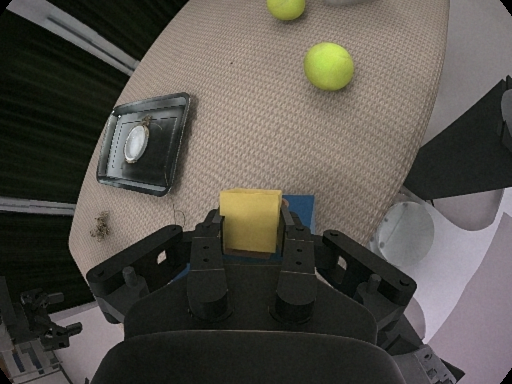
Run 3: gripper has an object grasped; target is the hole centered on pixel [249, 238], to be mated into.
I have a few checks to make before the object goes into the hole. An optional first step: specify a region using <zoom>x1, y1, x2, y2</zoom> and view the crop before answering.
<zoom>150, 180, 330, 360</zoom>
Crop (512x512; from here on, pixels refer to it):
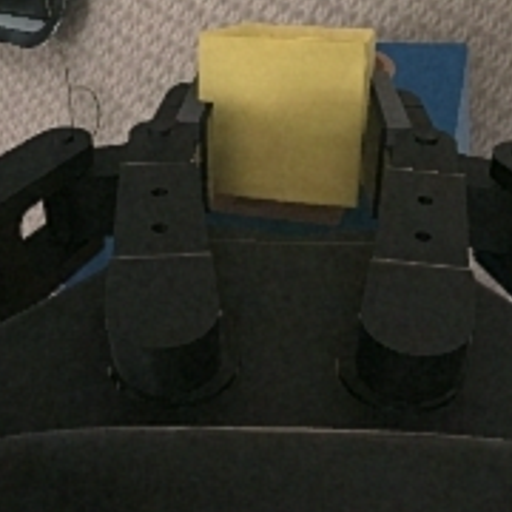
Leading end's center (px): (290, 176)
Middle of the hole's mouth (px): (283, 167)
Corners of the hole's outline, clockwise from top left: (248, 128), (360, 135), (328, 215), (199, 200)
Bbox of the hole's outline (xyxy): [199, 128, 360, 215]
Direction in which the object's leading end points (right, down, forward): [-0.04, 1.00, 0.08]
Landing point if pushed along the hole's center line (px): (297, 213)
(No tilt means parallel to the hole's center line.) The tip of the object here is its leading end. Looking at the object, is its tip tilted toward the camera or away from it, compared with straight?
toward
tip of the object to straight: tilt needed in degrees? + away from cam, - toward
+18°
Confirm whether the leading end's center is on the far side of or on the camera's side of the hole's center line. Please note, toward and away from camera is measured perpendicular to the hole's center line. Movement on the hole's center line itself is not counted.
Camera's side
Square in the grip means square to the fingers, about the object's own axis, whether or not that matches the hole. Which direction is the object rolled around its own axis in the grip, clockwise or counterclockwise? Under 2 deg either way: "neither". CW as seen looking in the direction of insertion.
Clockwise
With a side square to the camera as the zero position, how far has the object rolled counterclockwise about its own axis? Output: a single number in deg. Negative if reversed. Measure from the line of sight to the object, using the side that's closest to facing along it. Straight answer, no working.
-10
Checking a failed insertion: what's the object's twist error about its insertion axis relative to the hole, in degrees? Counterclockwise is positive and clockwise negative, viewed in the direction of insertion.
9°
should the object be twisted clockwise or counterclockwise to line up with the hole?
clockwise
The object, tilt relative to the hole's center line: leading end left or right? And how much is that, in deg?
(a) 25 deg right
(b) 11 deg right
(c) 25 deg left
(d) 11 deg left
d
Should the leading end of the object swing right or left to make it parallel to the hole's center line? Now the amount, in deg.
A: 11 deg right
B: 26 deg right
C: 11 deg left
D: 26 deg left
A
